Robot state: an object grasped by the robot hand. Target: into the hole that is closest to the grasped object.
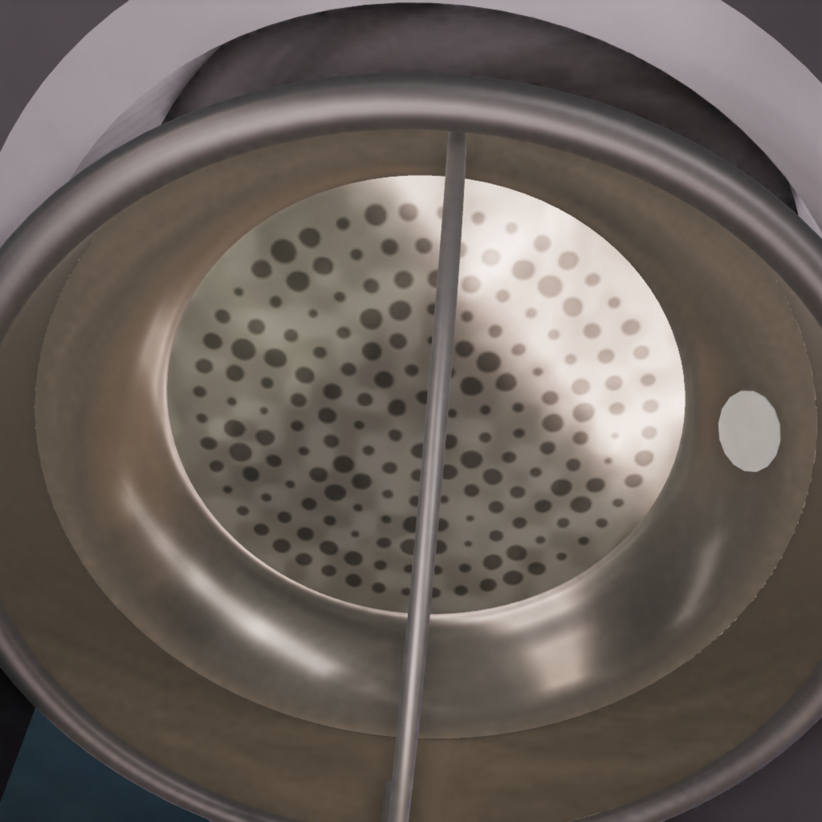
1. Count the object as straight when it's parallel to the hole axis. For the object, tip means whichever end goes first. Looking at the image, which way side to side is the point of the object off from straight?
Left

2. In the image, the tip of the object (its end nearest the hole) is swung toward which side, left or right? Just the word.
left

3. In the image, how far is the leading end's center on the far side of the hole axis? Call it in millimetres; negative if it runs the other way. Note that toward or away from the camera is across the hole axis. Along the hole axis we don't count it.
-3.3

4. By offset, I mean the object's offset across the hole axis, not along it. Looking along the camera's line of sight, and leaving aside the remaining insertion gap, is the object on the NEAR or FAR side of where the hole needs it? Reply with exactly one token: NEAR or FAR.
NEAR

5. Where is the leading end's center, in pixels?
(422, 420)

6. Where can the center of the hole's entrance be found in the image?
(421, 442)

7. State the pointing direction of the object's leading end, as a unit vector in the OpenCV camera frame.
[0.04, -0.54, 0.84]

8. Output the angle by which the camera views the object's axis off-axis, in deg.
33°

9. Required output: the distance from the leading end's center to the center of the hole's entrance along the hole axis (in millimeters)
2.3 mm

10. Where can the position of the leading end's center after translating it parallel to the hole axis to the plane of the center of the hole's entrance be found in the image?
(427, 401)
